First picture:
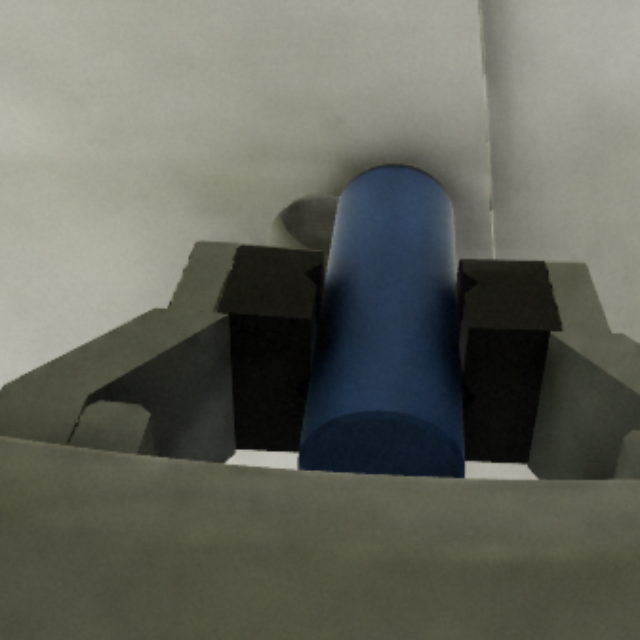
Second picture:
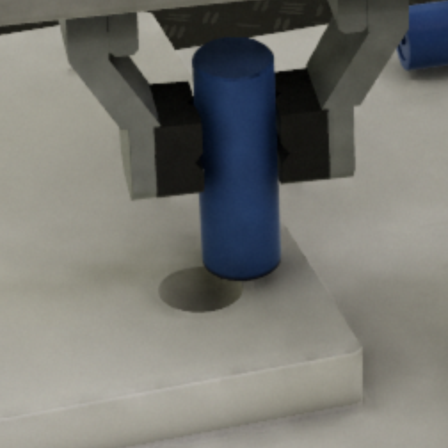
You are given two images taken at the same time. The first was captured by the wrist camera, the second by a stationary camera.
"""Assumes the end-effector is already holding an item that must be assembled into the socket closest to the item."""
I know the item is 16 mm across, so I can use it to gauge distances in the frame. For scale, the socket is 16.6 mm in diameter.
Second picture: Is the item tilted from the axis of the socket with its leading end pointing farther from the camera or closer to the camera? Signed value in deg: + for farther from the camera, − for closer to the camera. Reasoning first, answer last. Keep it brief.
If it were straight, the item would be seen about 58° from end-on
It's seen about 54° from end-on
Its rear end leans 58 - 54 = 4° closer to the camera, so its leading end points farther from the camera
Answer: 4

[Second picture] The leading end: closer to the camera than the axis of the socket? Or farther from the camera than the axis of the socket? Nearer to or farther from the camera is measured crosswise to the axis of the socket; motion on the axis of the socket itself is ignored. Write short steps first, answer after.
The second picture: leading end at (241, 259), socket at (200, 288)
The first picture: leading end at (395, 213), socket at (325, 248)
Let g be the gap along the axis, d the offset away from the second picture's camera, and s the offset to the right in the second picture
s ≈ 8.5 mm
In the second picture it looks 5.7 mm out along the axis: 0.84 g + 0.54 d = 5.7
In the first picture it looks -6.1 mm out along the axis: 0.49 g - 0.87 d + 0.03 s = -6.1
Solving: g = 1.5 mm, d = 8.2 mm
Answer: farther

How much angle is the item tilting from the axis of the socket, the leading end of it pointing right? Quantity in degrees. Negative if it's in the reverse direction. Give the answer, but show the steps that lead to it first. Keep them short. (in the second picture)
Leading end at (241, 259)
30 mm back along its center line: (236, 136)
If it were straight, that would be at (238, 130)
The difference has a component of 2.0 px left
At about 5.07 px/mm, that's 2.0 / 5.07 = 0.4 mm
Its rear end leans asin(0.4 / 30) = 1° that way, so its leading end points right
Answer: 1

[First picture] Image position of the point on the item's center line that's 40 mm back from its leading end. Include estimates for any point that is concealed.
(383, 413)

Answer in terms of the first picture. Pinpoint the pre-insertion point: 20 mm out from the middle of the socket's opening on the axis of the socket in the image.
(314, 327)

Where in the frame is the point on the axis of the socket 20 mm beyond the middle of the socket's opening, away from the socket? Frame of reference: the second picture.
(197, 203)

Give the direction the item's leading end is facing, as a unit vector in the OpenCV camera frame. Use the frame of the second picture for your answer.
[0.08, 0.84, 0.53]

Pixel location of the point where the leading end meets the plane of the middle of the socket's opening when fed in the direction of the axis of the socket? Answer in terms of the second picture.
(242, 265)

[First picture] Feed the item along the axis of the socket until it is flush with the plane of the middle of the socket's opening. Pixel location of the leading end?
(395, 208)
